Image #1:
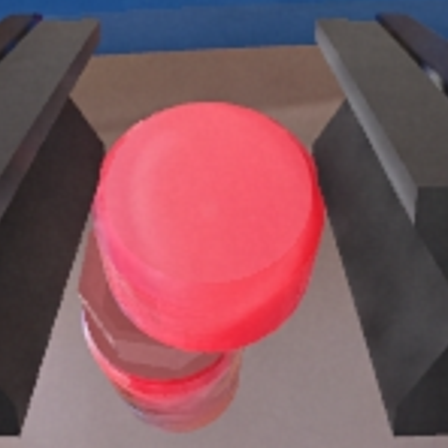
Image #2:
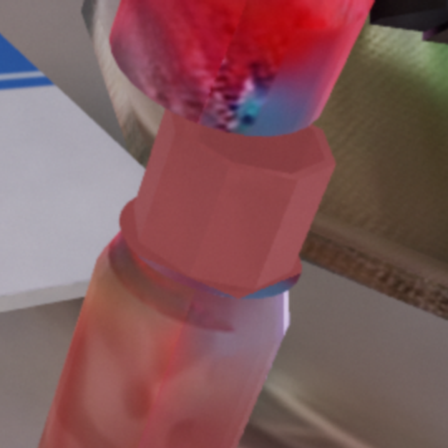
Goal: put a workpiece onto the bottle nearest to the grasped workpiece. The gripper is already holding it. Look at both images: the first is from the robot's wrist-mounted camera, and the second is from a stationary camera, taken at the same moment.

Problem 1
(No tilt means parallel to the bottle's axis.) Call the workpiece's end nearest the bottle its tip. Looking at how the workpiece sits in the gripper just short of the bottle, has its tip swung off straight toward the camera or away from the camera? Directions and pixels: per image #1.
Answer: Its tip has swung 7° toward the camera.
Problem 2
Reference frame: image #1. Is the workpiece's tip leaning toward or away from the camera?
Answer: It's leaning toward the camera.
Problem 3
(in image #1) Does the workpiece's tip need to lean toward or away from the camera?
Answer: It needs to lean away from the camera.
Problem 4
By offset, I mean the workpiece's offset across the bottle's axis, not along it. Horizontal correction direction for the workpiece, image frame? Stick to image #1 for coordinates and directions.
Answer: left
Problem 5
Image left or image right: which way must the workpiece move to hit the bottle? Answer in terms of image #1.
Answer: Image left
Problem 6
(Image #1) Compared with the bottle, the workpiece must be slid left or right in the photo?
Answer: Left
